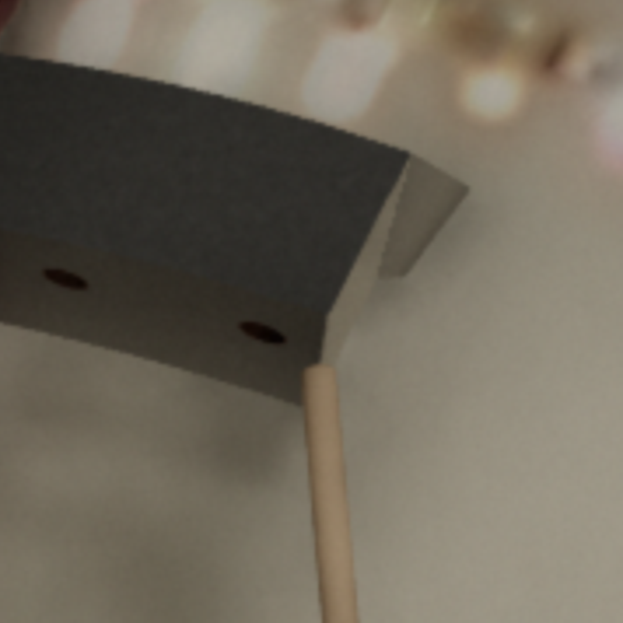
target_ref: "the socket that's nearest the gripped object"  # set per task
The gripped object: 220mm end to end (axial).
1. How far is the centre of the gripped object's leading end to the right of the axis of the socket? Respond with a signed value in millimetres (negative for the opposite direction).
7.7
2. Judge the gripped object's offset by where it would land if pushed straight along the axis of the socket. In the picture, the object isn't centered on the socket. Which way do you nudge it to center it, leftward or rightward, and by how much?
Leftward, 7.7 mm
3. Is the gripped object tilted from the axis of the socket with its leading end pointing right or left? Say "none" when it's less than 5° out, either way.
Left
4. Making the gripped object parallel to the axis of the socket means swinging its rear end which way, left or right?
Left
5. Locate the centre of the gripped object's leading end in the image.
[317, 369]
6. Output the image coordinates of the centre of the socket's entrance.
[262, 333]
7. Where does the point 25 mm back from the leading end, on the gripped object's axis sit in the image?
[335, 570]
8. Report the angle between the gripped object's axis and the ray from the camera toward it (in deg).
69°
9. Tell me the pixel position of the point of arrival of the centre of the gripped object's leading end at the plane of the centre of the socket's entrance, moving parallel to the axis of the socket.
[326, 351]
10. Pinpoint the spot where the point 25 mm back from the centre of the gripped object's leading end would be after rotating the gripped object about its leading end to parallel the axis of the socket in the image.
[235, 560]
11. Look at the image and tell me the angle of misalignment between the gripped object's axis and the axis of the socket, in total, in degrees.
26°
